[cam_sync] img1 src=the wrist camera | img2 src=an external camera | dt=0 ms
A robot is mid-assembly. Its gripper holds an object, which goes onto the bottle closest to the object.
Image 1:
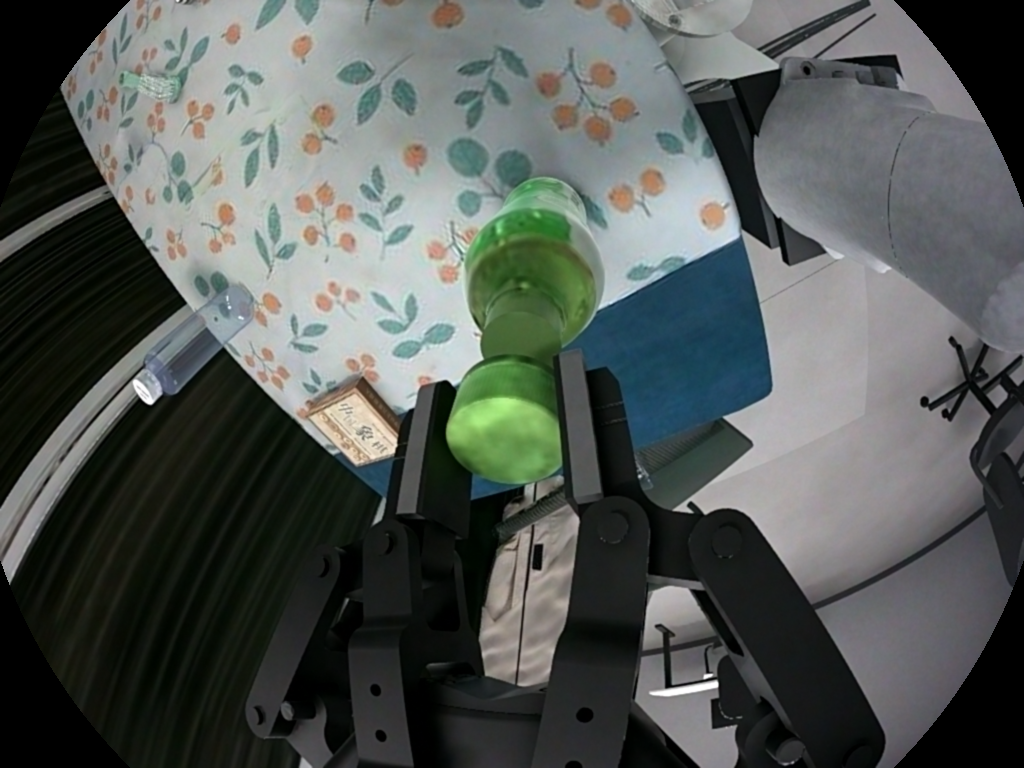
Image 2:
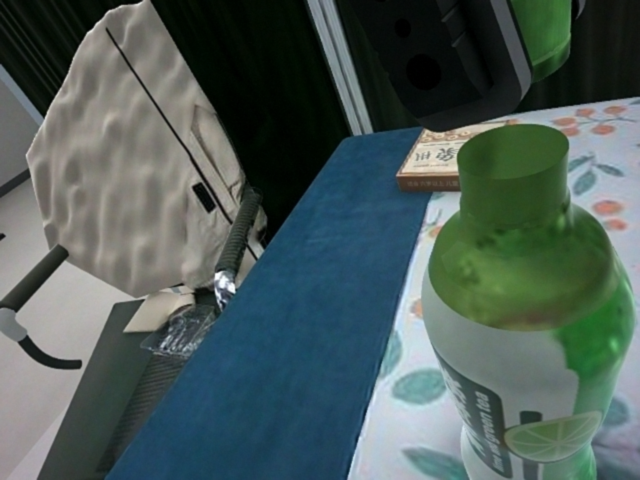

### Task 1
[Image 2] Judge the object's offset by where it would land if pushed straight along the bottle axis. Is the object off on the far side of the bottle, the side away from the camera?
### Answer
Yes
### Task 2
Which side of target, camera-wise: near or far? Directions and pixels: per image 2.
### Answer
Far.
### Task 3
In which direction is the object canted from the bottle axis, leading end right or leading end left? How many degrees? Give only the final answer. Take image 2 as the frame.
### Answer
Left, 1°
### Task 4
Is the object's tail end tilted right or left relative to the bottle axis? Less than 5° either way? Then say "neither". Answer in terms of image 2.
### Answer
neither
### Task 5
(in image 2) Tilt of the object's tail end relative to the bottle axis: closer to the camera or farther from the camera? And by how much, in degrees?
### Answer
Closer, 1°
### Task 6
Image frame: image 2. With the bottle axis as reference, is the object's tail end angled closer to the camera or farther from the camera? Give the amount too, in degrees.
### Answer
Closer, 1°
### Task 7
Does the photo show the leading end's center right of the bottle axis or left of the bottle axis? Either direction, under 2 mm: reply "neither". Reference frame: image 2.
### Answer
Left
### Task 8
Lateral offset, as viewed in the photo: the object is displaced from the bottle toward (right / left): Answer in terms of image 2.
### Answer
Left
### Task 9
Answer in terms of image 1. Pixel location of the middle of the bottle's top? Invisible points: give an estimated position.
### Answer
(520, 348)
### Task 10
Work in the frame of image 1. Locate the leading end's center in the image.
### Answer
(514, 401)
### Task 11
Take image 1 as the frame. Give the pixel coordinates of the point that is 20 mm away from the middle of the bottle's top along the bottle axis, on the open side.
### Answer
(513, 389)
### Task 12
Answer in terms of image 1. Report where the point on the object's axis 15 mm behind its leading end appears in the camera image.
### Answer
(507, 441)
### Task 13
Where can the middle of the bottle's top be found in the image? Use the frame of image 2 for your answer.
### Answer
(509, 148)
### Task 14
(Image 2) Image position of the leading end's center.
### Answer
(489, 66)
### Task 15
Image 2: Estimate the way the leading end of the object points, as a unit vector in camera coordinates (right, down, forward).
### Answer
[0.33, 0.72, 0.61]
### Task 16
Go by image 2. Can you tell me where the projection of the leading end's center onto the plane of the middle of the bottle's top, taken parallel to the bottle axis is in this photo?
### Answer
(496, 146)
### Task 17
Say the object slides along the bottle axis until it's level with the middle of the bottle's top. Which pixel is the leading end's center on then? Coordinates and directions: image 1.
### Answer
(521, 358)
